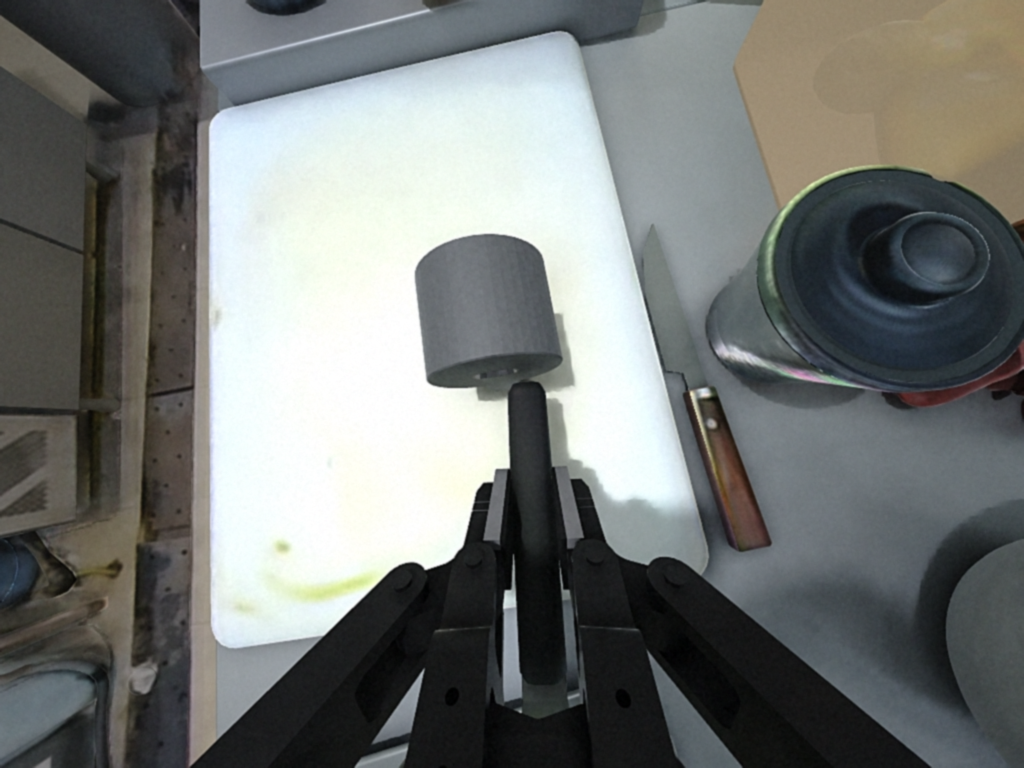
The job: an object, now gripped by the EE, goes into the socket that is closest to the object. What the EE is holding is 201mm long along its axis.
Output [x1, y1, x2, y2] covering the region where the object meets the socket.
[410, 300, 600, 490]
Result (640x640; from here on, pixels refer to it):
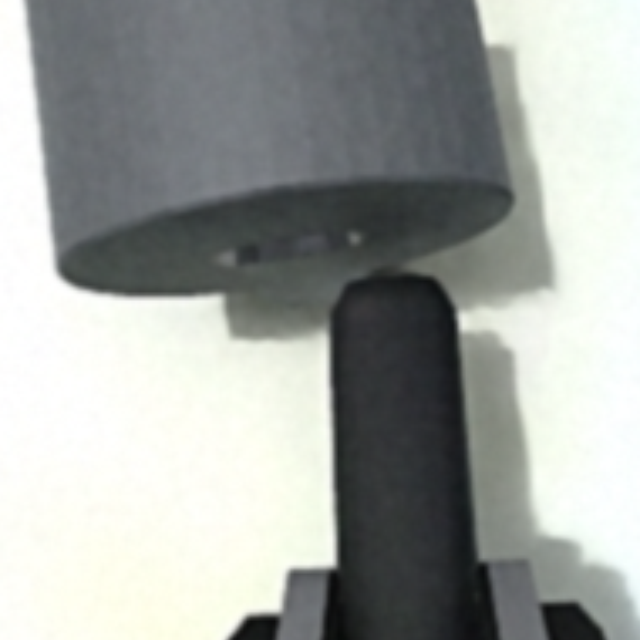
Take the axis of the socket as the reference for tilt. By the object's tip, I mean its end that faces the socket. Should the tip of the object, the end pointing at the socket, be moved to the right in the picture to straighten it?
No
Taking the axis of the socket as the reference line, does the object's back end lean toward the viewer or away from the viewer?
Toward
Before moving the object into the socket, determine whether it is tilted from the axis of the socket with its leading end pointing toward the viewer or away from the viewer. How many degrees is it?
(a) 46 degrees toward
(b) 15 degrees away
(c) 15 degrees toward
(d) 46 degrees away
b
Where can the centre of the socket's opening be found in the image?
[290, 249]
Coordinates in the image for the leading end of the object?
[390, 282]
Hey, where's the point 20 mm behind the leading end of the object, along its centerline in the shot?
[399, 425]
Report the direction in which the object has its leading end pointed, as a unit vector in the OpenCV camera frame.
[-0.04, -0.91, 0.40]
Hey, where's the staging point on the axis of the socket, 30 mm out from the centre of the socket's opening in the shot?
[324, 473]
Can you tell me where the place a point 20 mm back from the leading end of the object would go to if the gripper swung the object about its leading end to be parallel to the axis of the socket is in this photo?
[415, 429]
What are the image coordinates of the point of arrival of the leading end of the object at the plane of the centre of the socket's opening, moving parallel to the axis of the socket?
[382, 237]
